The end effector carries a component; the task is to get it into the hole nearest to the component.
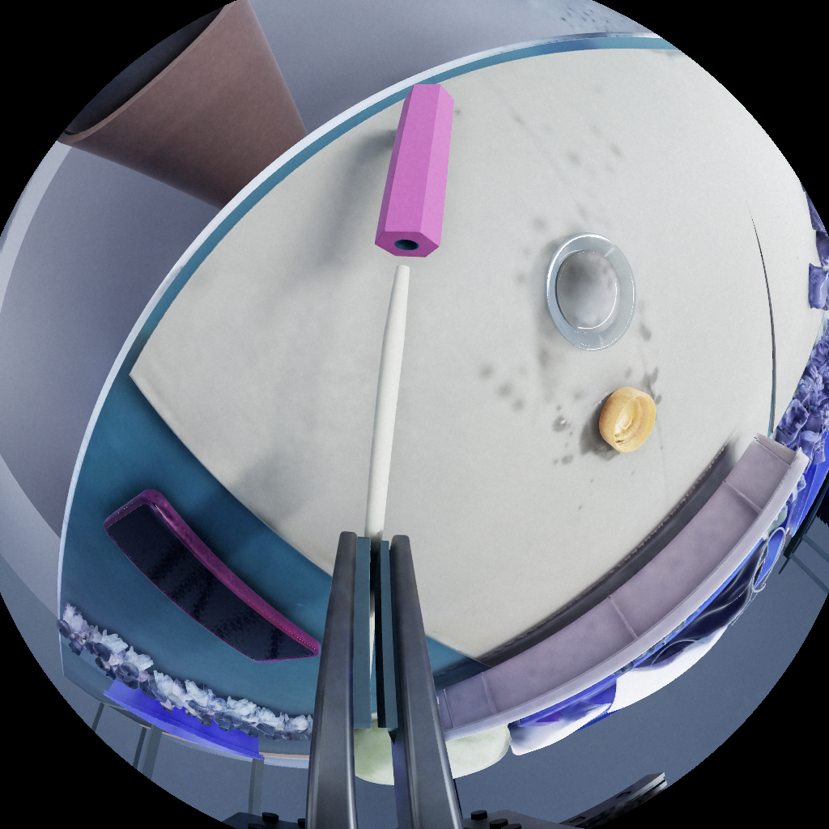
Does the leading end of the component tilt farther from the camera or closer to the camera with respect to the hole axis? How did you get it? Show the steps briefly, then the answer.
If it were straight, the component would be seen about 67° from end-on
It's seen about 69° from end-on
Its tail end leans 69 - 67 = 2° farther from the camera, so its leading end points closer to the camera
Final answer: Closer
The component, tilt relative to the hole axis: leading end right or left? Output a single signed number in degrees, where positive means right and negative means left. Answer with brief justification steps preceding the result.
Leading end at (403, 266)
50 mm back along its center line: (378, 475)
If it were straight, that would be at (379, 477)
The difference has a component of 1.2 px left
At about 4.24 px/mm, that's 1.2 / 4.24 = 0.3 mm
Its tail end leans asin(0.3 / 50) = 0° that way
Final answer: 0
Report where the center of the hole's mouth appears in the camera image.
(406, 245)
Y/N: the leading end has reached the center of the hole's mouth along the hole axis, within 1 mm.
No
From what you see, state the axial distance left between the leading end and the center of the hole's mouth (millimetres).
5.6 mm
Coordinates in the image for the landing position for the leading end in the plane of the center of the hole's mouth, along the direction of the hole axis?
(405, 245)
